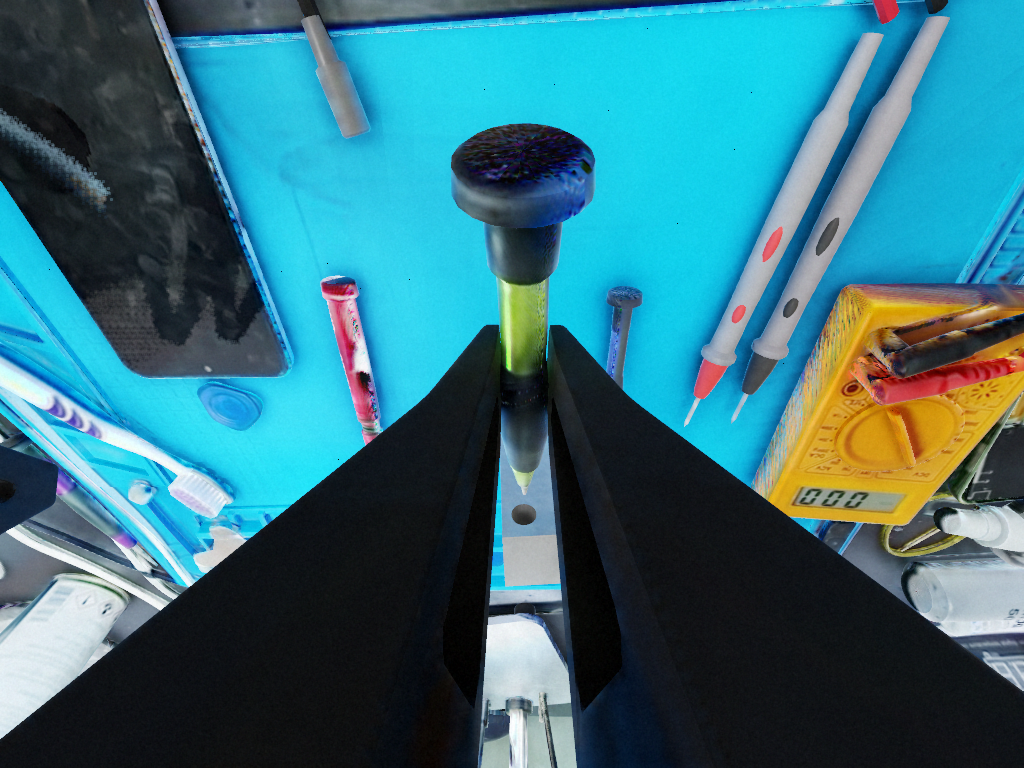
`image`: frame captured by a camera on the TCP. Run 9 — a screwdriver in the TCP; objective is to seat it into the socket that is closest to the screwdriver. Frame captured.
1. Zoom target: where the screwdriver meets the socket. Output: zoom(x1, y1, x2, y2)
zoom(430, 390, 590, 550)
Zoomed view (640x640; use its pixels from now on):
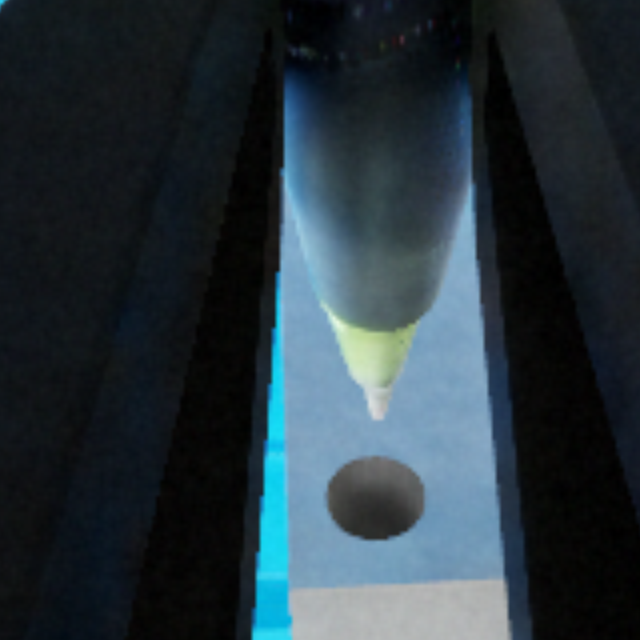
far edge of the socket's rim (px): (375,455)
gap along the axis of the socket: 11.5 mm
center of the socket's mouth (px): (375,497)

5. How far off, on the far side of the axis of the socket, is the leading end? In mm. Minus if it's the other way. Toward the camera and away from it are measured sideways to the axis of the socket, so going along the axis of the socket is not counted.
-0.4
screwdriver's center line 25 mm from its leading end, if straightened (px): (376,189)
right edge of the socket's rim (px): (426,497)
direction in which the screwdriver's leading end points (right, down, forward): [0.03, 0.58, 0.81]
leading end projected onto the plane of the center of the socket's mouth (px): (379,501)
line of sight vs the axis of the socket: 38 deg
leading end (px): (378,413)

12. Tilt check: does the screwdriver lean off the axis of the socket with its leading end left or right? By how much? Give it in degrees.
0 deg
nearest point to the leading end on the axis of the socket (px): (374,409)
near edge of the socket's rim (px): (376,540)

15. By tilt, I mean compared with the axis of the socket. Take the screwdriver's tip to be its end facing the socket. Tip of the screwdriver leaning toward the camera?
No
